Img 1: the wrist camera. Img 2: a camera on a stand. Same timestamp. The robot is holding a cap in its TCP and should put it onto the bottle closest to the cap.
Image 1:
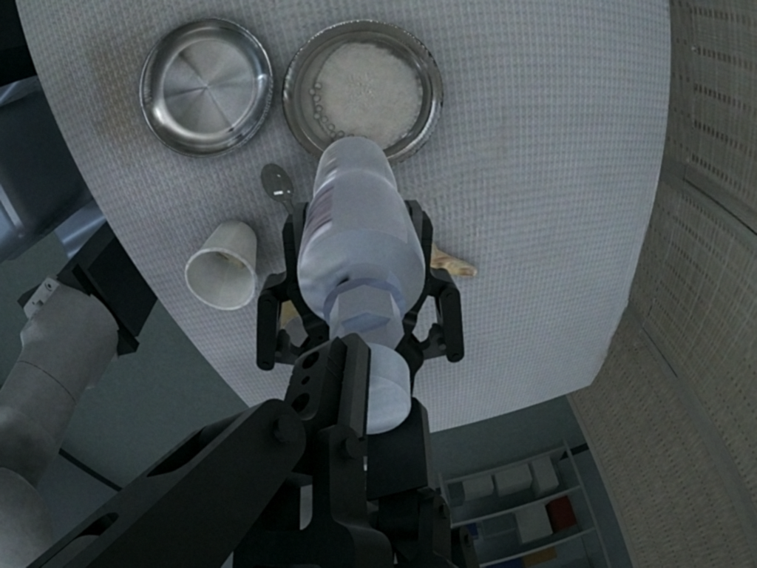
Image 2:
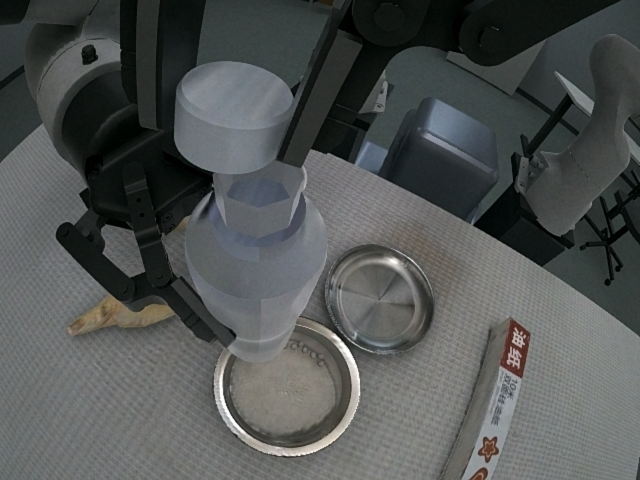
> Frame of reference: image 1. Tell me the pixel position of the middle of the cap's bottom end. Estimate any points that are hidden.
(366, 374)

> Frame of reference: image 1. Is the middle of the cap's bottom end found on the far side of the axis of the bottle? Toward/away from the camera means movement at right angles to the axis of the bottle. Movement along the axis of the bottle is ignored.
Yes

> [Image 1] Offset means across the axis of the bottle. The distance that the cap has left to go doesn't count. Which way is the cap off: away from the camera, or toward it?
away

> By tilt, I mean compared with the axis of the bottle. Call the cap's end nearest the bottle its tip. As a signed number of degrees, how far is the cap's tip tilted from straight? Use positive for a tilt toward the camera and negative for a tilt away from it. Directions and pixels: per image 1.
-8°

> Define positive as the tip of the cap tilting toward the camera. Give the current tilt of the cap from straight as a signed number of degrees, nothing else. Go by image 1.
-8

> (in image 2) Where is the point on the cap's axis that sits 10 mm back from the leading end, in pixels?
(233, 107)

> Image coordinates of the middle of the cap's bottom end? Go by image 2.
(227, 134)

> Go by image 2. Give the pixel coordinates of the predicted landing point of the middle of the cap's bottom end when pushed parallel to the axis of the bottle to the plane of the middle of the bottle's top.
(228, 149)

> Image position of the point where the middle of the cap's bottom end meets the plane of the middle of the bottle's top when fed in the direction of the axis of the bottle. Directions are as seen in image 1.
(365, 362)

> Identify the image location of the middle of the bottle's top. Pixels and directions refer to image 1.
(366, 337)

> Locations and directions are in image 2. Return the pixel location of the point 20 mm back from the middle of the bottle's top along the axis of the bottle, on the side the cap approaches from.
(262, 116)

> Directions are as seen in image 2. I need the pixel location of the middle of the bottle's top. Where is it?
(258, 174)

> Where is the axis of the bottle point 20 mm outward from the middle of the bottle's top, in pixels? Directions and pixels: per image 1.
(371, 383)

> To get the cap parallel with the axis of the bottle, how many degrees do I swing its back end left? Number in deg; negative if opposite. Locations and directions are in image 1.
-7

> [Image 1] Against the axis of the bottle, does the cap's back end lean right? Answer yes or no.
No

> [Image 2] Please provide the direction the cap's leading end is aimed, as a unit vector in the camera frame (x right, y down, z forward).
[-0.35, 0.50, 0.79]
